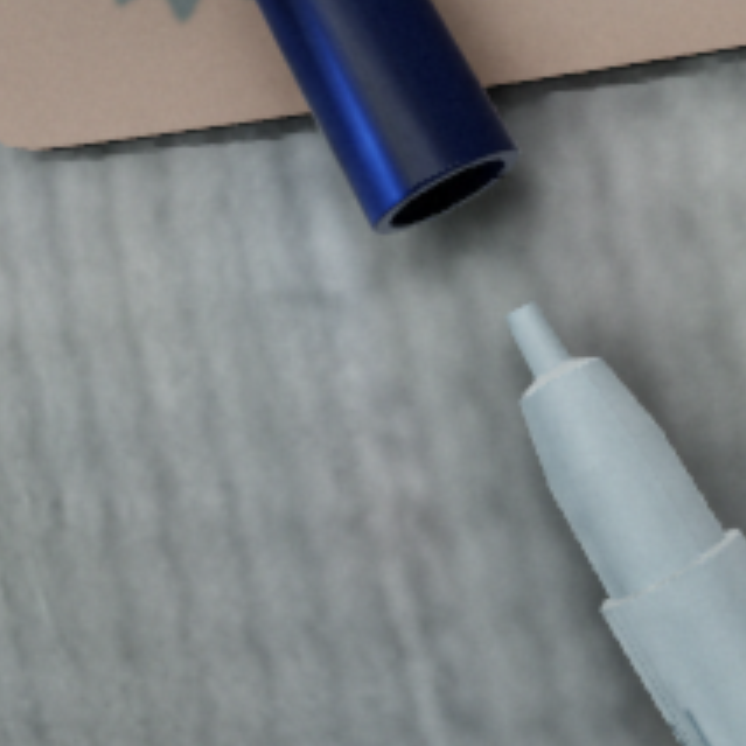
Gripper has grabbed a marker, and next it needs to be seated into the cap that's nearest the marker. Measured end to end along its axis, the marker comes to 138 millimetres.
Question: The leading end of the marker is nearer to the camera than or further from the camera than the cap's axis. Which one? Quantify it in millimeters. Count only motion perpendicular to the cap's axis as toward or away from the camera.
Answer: 2 mm further
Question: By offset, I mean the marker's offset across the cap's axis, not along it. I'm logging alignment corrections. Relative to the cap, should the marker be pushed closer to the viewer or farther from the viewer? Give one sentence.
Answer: It should be pushed closer to the viewer.
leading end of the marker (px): (519, 309)
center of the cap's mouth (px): (448, 193)
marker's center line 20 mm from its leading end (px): (632, 506)
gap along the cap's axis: 12 mm
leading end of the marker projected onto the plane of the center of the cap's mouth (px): (455, 195)
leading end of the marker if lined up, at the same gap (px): (513, 310)
